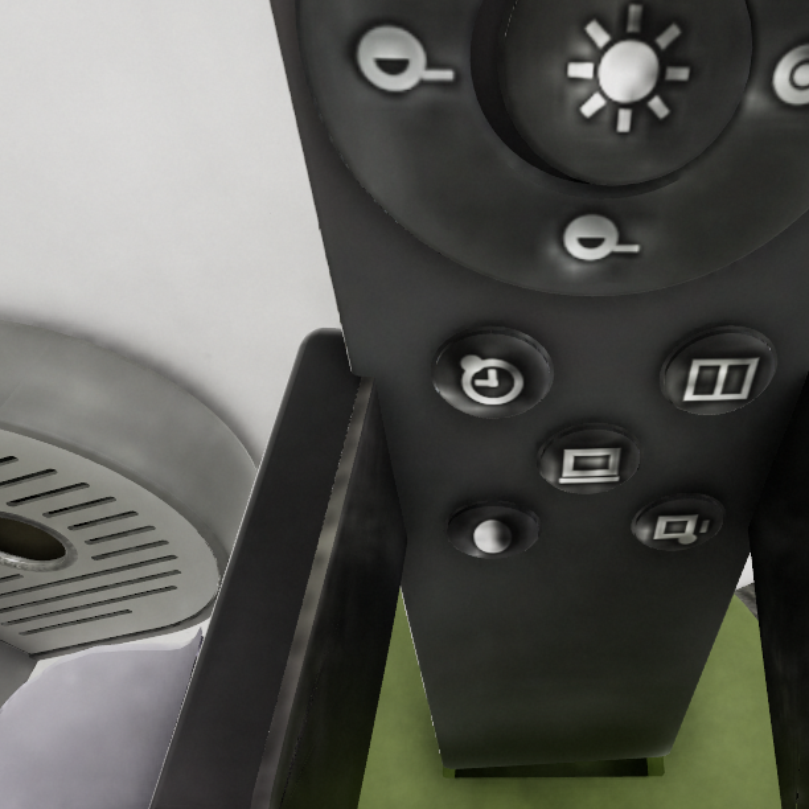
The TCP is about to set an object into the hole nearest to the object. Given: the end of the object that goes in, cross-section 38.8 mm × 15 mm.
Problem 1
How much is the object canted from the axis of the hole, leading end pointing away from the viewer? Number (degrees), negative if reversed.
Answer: -1
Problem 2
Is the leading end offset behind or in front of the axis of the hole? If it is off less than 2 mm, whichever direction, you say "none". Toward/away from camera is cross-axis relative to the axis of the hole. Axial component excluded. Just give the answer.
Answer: none
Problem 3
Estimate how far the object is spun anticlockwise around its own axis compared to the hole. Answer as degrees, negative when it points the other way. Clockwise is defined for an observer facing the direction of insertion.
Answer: 3
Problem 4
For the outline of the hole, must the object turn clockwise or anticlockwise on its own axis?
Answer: Clockwise
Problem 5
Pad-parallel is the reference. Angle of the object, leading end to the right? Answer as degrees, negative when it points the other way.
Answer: 0
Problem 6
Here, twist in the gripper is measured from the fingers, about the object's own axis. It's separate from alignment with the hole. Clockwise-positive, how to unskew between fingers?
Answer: +5°
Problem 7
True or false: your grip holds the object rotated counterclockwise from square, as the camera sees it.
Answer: True
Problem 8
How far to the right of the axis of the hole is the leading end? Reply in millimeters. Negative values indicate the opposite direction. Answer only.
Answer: 0.1
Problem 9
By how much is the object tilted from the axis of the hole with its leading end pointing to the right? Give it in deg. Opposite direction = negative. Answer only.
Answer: 0
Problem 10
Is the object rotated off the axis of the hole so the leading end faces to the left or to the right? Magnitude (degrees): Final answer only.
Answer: 0 degrees
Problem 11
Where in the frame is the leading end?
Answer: (556, 720)
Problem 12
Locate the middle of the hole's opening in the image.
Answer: (554, 731)
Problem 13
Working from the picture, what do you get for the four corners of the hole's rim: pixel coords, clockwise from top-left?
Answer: (451, 689), (656, 689), (665, 776), (441, 778)
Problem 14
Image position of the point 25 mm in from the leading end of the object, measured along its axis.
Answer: (561, 654)
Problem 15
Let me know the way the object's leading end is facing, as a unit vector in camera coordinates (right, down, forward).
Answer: [-0.06, 0.71, 0.70]
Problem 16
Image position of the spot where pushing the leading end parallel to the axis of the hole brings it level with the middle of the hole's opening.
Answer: (555, 734)
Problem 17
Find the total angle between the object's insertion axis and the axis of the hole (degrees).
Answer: 1
